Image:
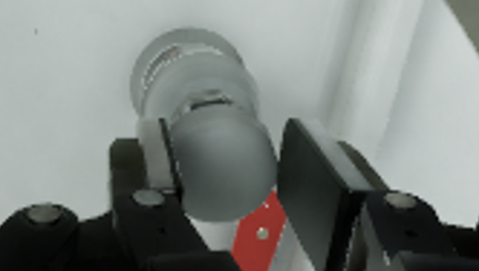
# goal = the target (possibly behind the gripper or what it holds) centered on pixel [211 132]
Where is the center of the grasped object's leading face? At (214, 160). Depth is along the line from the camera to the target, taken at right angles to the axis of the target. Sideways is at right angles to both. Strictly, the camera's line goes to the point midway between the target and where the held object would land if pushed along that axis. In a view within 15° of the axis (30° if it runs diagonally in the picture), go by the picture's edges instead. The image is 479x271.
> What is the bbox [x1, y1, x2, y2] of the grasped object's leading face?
[155, 104, 273, 213]
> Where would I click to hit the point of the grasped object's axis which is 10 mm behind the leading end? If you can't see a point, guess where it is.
(222, 177)
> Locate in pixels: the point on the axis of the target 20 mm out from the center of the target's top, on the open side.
(221, 153)
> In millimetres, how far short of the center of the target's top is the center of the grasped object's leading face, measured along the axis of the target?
Unclear from this far: about 21 to 43 mm. A closer look would settle it.
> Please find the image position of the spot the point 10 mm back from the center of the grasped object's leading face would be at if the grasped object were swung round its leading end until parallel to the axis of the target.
(220, 173)
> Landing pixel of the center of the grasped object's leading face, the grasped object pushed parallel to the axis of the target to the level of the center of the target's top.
(200, 128)
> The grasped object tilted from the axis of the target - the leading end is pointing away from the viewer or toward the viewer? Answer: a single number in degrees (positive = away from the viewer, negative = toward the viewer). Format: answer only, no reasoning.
-5.8
